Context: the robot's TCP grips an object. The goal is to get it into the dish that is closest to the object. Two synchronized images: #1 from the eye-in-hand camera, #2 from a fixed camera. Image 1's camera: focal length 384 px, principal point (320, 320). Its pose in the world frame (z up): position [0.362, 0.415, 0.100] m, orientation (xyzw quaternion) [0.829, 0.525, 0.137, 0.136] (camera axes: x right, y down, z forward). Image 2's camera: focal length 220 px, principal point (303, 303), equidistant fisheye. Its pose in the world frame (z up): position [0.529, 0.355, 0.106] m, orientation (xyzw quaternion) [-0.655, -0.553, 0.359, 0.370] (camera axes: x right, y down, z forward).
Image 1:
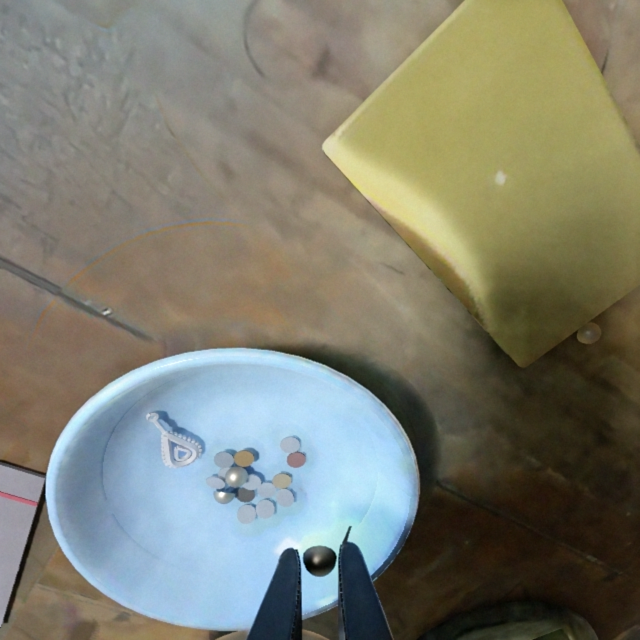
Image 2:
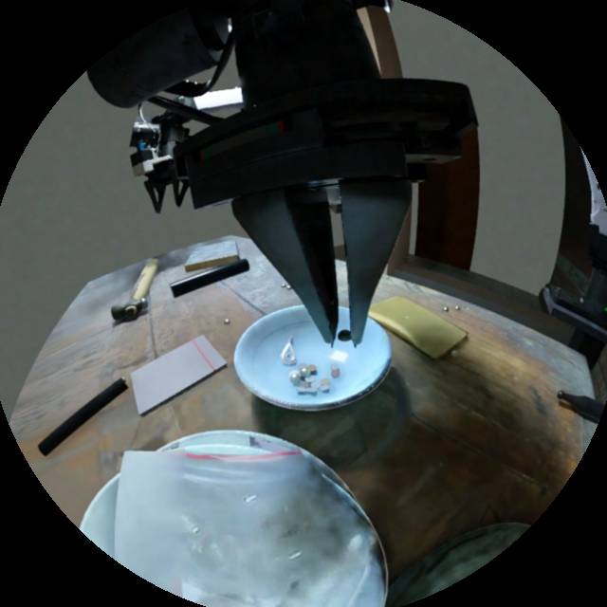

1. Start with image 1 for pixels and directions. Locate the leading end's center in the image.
(319, 557)
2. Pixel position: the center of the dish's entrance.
(241, 516)
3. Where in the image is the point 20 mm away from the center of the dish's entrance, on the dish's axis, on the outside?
(231, 599)
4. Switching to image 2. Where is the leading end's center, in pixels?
(345, 336)
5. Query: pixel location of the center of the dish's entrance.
(312, 342)
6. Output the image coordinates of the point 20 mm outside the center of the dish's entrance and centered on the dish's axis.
(311, 312)
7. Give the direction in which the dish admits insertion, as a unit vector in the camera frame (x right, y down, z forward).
[0.06, 0.88, 0.47]
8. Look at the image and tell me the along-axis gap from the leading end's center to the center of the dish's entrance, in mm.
9.4 mm
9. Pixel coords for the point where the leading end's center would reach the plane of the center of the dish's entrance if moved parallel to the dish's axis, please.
(344, 350)
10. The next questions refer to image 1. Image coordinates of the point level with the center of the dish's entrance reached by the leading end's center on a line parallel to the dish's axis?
(316, 522)
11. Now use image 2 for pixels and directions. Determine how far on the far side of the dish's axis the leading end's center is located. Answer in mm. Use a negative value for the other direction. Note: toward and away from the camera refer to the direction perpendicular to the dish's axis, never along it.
-7.7
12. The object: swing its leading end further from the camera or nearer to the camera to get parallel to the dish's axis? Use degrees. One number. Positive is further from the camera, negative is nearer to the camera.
-1
